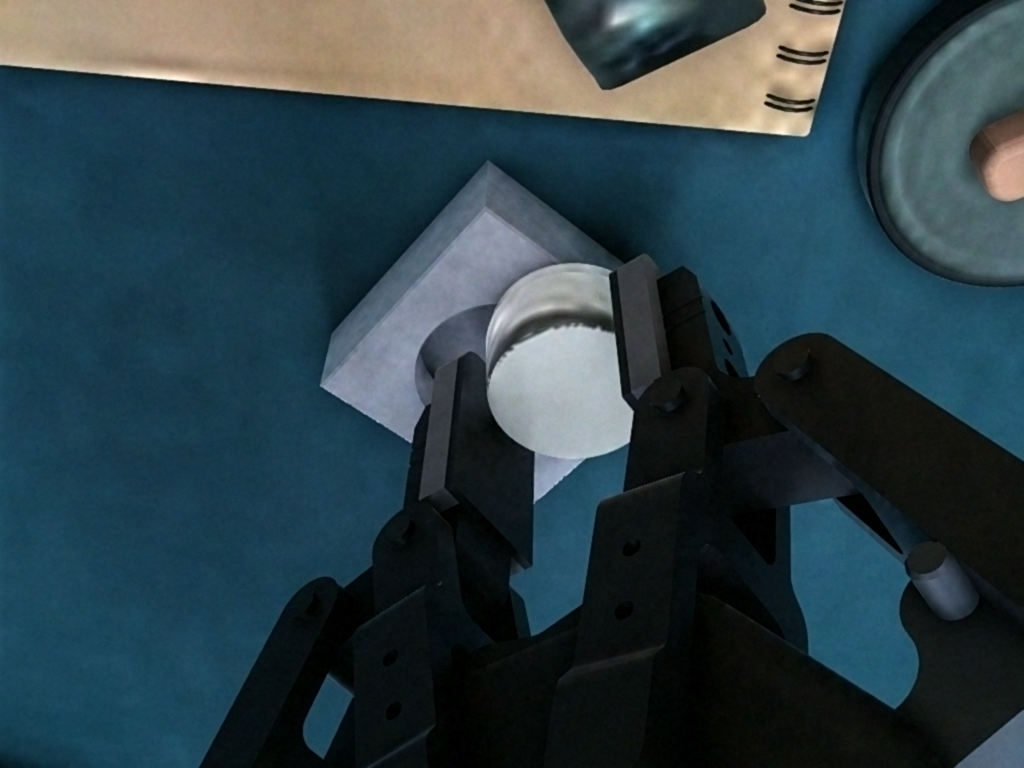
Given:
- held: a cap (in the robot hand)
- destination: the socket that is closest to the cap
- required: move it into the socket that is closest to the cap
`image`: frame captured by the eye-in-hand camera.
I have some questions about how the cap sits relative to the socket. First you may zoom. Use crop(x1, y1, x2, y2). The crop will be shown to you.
crop(270, 70, 830, 630)
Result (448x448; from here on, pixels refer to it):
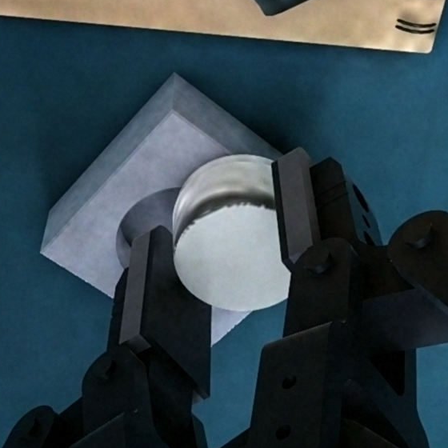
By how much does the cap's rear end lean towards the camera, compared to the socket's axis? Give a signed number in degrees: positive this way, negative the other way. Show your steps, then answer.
If it were straight, the cap would be seen about 34° from end-on
It's seen about 35° from end-on
Its rear end leans 35 - 34 = 1° further from the camera, so its leading end points nearer to the camera
=> -1
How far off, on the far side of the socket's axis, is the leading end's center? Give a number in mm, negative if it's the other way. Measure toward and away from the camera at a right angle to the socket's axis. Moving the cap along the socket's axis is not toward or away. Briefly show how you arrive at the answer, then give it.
Leading end at (241, 209), socket at (185, 246)
Gap along the axis ≈ 1.2 mm
Pushed straight in, it lands at (241, 206)
Its miss has a component of 38.2 px nearer to the camera
Scale that way ≈ 3.5 px/mm
Offset = 38.2 / 3.5 = 10.9 mm
=> -10.9
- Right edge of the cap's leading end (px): (307, 209)
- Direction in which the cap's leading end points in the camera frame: [0.02, -0.60, 0.80]
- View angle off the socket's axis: 36°
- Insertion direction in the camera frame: [0.01, -0.60, 0.80]
